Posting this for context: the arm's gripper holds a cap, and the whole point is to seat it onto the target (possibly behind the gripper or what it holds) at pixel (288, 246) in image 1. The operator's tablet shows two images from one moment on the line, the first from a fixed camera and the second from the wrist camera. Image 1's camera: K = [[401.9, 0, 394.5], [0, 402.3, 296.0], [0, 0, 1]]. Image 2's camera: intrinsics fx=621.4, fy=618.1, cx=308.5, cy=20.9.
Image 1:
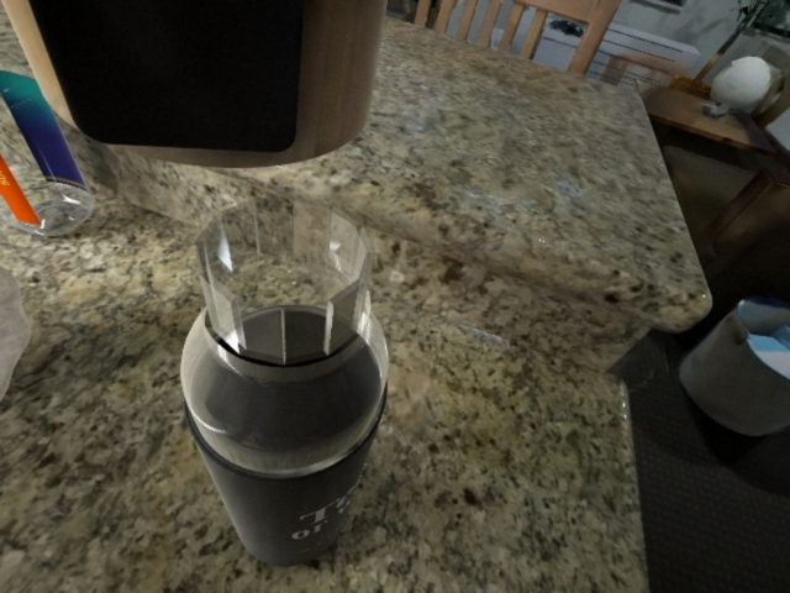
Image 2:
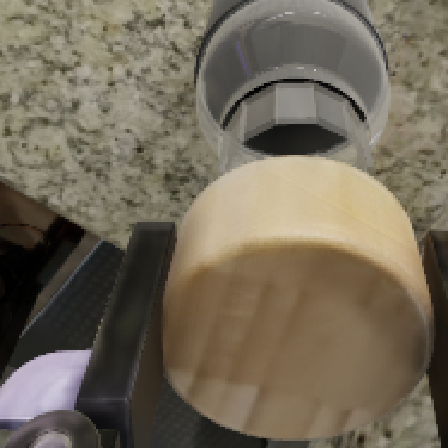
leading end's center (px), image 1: (225, 87)
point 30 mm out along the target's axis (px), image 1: (286, 131)
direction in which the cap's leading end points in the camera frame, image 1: [-0.20, 0.64, 0.74]
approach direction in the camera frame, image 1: [-0.18, 0.66, 0.73]
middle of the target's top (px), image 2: (296, 185)
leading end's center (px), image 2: (296, 254)
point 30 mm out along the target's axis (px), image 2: (300, 264)
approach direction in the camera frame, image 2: [-0.04, -0.35, 0.94]
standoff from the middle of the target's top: 38.5 mm
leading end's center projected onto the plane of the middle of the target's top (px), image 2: (292, 152)
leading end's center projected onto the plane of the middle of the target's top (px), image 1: (245, 254)

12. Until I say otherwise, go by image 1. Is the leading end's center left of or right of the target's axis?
left

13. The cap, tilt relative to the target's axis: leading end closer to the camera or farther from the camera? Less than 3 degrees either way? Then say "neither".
neither

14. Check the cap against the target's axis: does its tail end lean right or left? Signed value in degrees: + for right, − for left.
1

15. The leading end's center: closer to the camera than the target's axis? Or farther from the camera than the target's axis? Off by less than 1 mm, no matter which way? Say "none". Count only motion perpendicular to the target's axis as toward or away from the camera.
closer

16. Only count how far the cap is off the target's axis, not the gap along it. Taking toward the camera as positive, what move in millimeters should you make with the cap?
-2.3 mm
